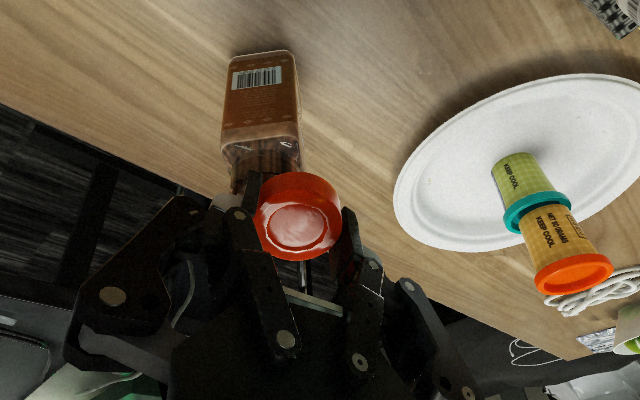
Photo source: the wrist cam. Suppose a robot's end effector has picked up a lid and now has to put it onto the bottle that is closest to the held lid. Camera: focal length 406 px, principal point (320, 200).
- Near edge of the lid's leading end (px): (297, 171)
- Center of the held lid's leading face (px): (296, 208)
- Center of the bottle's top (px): (265, 195)
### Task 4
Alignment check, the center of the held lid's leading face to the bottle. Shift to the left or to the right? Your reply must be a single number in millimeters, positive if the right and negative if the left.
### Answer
-15.8
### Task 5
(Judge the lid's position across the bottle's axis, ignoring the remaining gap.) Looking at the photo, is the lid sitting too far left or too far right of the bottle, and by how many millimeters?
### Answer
Too far right, 15.8 mm
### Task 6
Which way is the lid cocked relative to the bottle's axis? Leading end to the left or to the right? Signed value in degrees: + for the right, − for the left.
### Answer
1.4
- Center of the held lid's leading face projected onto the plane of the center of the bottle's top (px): (295, 194)
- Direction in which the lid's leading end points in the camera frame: [-0.06, -0.57, 0.82]
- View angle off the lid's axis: 36.0°
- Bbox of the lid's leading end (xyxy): [252, 171, 339, 241]
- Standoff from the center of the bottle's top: 9.0 mm
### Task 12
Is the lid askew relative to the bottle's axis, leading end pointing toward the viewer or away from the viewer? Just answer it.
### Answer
Away
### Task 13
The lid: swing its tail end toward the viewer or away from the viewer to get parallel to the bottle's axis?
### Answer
Away
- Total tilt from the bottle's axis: 16.7°
